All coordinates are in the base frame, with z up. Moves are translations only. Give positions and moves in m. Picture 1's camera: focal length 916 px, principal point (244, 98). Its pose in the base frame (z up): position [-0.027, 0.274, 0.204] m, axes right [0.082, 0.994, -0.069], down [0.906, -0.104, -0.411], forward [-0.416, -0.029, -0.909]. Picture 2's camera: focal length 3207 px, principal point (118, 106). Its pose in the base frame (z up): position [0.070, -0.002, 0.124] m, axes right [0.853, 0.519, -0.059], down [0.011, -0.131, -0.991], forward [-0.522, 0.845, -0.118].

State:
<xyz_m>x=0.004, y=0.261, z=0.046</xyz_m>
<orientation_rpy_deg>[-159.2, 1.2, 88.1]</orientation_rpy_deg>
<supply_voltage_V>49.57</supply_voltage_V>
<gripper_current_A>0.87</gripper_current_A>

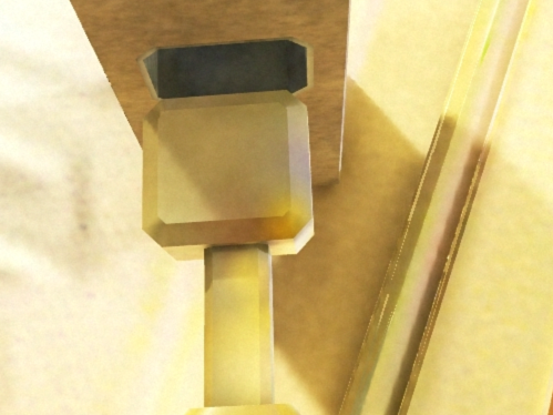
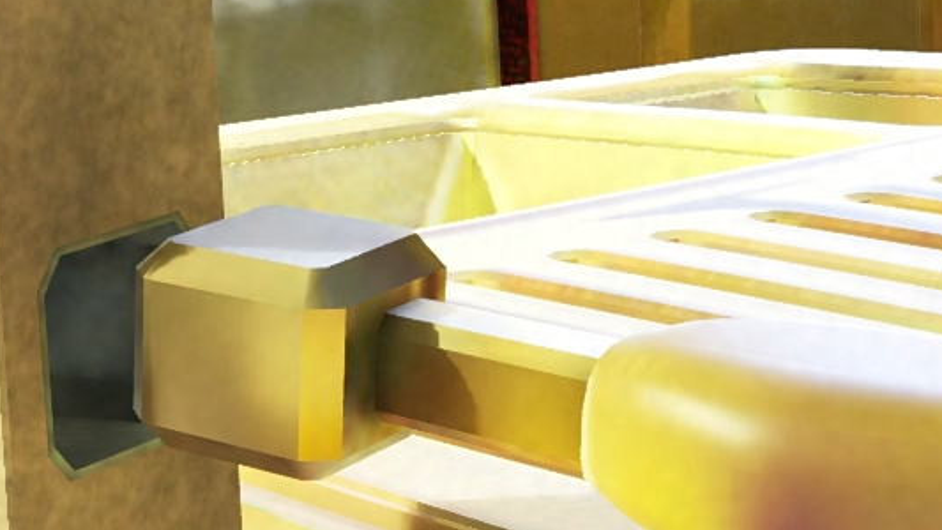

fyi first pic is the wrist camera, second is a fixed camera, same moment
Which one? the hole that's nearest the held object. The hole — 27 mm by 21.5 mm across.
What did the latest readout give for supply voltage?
49.57 V
